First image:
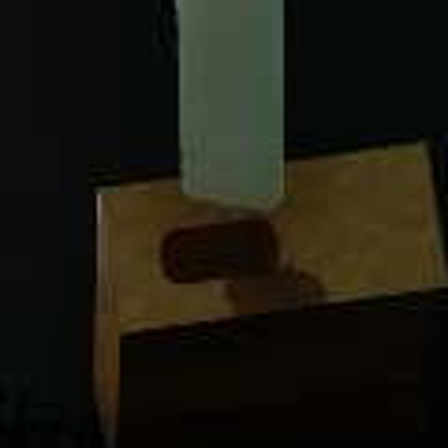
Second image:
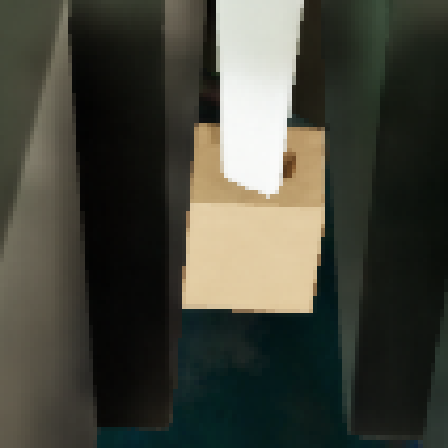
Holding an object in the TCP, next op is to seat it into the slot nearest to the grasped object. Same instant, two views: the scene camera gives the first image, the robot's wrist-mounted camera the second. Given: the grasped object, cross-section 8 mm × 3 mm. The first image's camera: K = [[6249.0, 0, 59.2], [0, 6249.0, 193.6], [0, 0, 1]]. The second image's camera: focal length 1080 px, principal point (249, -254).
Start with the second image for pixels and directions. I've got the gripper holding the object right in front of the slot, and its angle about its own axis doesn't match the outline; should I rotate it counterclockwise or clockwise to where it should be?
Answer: Rotate it 20° counterclockwise.

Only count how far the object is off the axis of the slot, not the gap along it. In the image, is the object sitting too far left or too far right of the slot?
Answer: Left

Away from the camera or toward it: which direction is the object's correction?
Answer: Away from the camera.

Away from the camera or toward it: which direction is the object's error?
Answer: Toward the camera.

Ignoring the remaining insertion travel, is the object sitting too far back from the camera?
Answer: No.

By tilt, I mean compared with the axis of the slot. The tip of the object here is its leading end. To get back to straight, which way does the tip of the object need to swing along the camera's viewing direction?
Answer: Toward the camera

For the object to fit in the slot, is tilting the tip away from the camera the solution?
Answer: No
